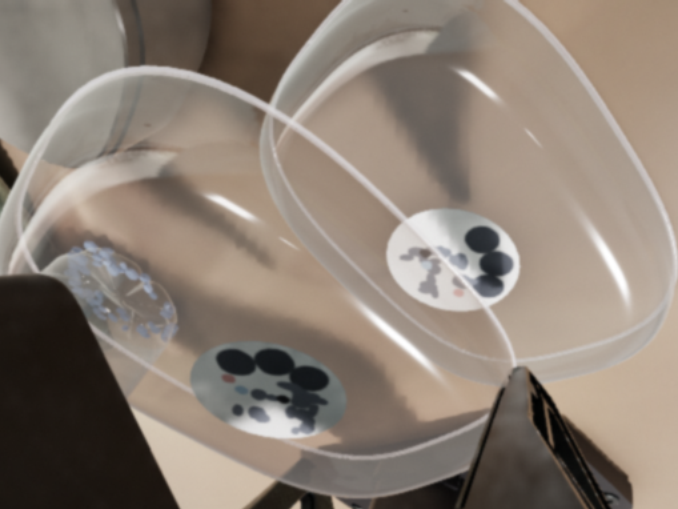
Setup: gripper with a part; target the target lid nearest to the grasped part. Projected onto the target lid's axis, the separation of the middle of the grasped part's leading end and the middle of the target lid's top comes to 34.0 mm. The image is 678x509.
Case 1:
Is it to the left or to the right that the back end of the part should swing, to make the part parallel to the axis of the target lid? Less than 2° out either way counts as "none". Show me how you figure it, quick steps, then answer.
Leading end at (285, 329)
20 mm back along its center line: (270, 387)
If it were straight, that would be at (252, 388)
The difference has a component of 17.3 px to the right
At about 4.03 px/mm, that's 17.3 / 4.03 = 4.3 mm
Its back end leans asin(4.3 / 20) = 12° that way, so its leading end points to the left
=> Left
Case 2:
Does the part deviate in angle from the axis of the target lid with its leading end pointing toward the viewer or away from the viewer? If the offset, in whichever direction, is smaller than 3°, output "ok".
Away
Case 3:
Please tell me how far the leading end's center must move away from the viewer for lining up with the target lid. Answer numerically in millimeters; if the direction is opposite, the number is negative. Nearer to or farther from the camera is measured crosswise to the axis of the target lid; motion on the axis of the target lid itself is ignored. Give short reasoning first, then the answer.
Leading end at (285, 329), target lid at (449, 265)
Gap along the axis ≈ 34.0 mm
Pushed straight on, it lands at (329, 252)
Its miss has a component of 35.8 px away from the viewer
Scale that way ≈ 2.42 px/mm
Offset = 35.8 / 2.42 = 14.8 mm
=> -14.8
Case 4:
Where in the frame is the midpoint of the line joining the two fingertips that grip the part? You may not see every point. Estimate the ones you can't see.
(400, 437)
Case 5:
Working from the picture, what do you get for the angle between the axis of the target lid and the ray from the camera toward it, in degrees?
41
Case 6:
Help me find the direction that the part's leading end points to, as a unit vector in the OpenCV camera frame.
[0.11, -0.69, 0.71]
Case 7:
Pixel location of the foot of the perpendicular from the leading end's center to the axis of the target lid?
(422, 354)
